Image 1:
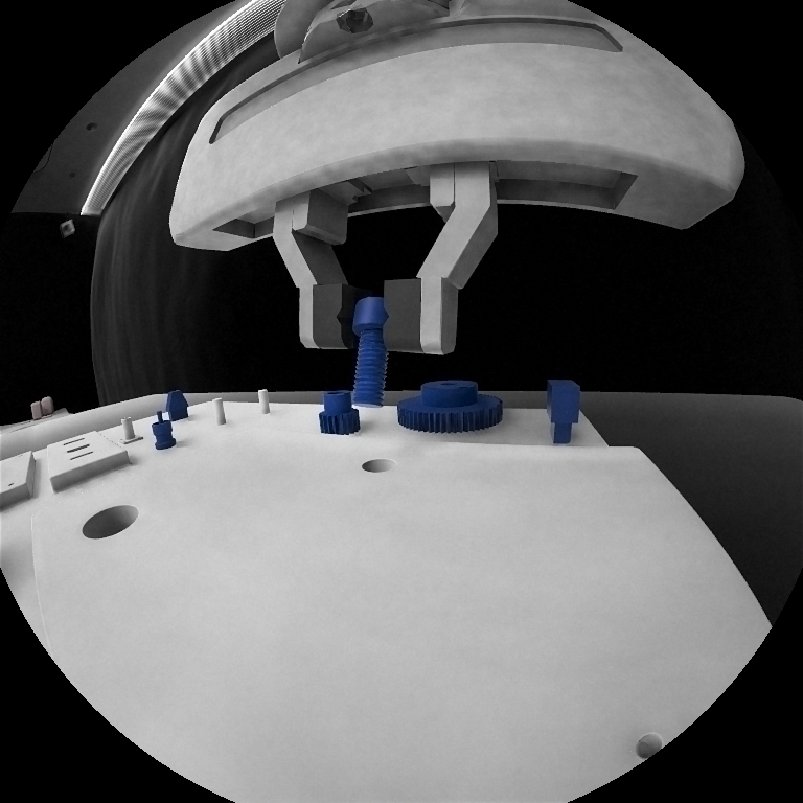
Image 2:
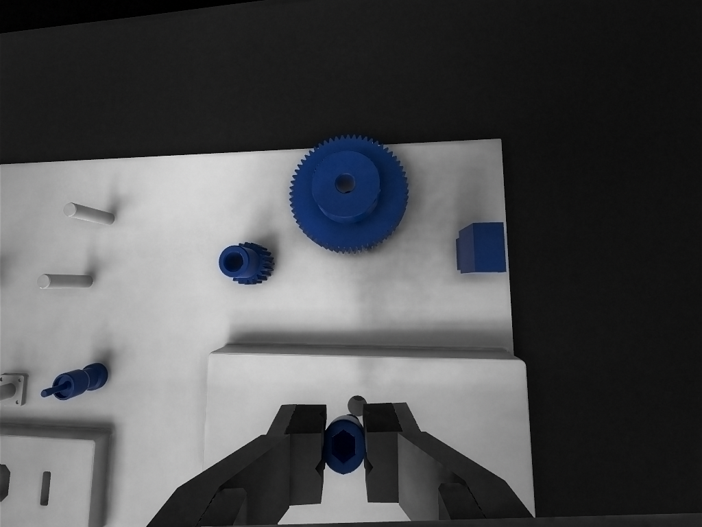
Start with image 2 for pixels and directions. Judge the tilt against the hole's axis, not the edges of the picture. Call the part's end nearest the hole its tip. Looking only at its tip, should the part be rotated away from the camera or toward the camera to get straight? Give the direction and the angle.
Toward the camera, 21°
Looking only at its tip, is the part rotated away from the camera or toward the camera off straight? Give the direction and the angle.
Away from the camera, 21°
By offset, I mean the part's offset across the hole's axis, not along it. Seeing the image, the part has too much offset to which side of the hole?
The left
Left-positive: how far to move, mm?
-2.1 mm
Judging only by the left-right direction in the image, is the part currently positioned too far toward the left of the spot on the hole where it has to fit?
Yes
